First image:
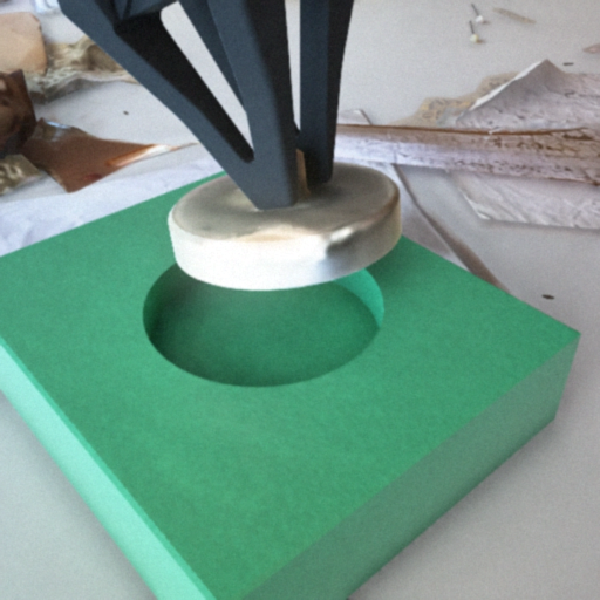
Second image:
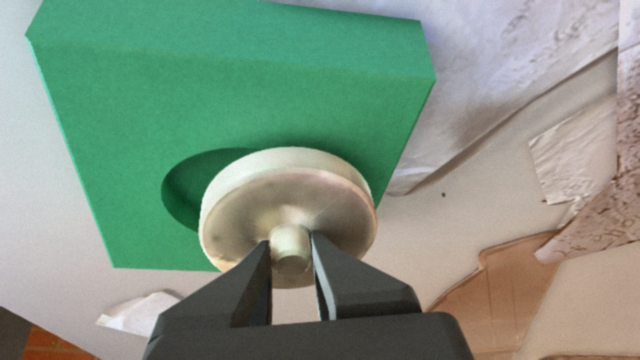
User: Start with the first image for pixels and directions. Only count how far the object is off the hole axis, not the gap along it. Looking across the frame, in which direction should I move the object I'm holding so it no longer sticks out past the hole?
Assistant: To the left.
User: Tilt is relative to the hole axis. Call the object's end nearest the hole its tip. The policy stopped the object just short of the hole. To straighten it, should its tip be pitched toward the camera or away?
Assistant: Its tip should be pitched away from the camera.
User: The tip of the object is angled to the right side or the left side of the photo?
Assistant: It is angled to the right side.
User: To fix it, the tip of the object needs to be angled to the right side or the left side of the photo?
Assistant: It needs to be angled to the left side.
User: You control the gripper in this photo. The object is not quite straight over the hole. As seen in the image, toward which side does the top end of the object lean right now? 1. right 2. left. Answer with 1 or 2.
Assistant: 2
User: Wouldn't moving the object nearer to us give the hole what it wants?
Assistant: Yes
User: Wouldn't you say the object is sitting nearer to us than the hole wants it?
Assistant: No
